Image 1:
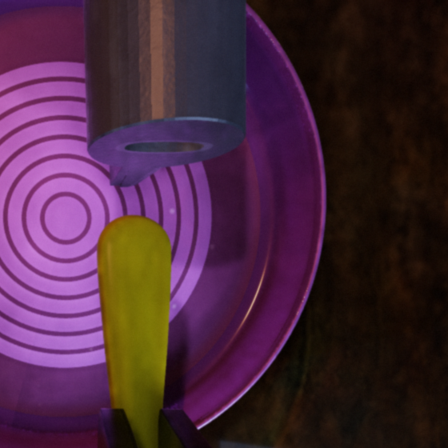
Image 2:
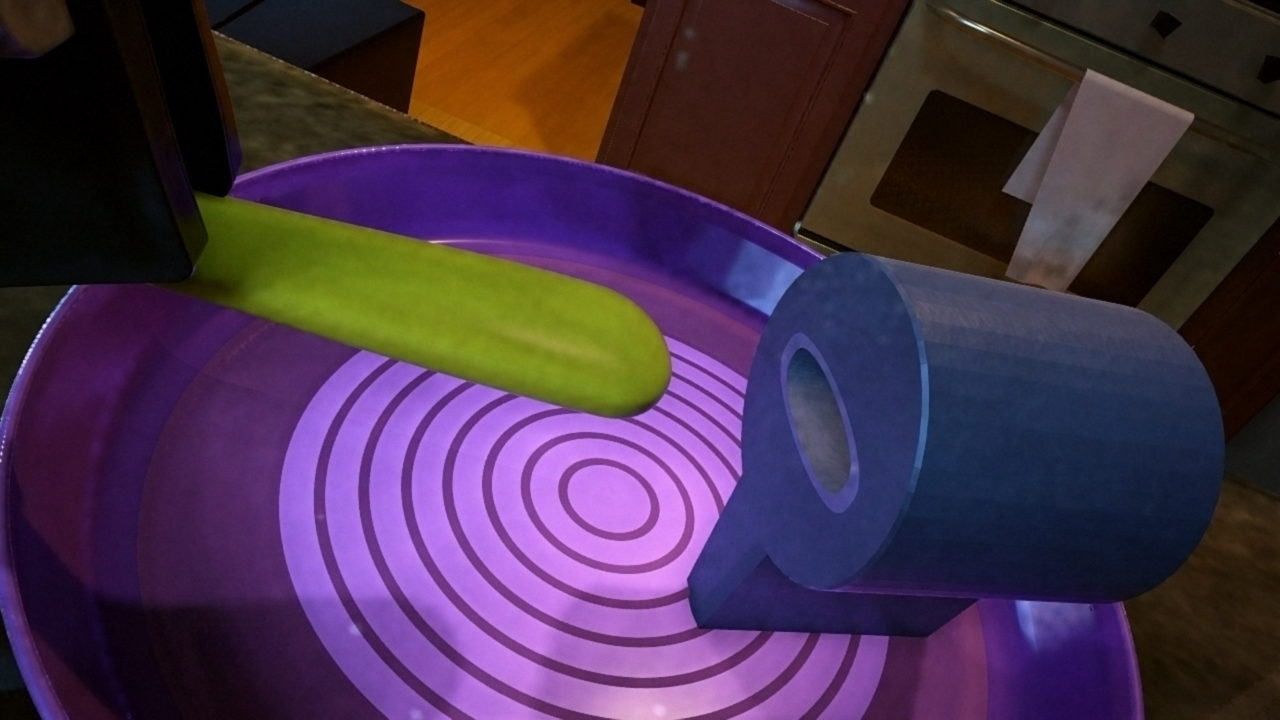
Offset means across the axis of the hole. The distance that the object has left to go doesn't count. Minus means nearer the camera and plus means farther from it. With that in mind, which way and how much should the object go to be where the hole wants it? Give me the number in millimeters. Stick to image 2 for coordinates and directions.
-8.5 mm
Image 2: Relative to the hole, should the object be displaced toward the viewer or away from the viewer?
Toward the viewer
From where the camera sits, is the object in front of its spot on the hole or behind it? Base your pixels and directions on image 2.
behind
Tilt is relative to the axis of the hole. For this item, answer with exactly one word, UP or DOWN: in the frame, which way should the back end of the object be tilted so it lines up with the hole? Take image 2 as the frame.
DOWN
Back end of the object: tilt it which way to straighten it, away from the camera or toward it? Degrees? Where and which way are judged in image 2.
Away from the camera, 3°
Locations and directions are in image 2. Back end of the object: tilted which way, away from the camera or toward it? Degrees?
Toward the camera, 3°
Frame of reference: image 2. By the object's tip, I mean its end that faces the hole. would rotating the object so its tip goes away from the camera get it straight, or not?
no
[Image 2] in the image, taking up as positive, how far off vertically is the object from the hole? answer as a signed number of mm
+4.4 mm
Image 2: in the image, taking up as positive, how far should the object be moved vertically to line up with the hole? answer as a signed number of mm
-4.4 mm
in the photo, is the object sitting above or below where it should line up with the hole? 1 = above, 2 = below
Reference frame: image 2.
1
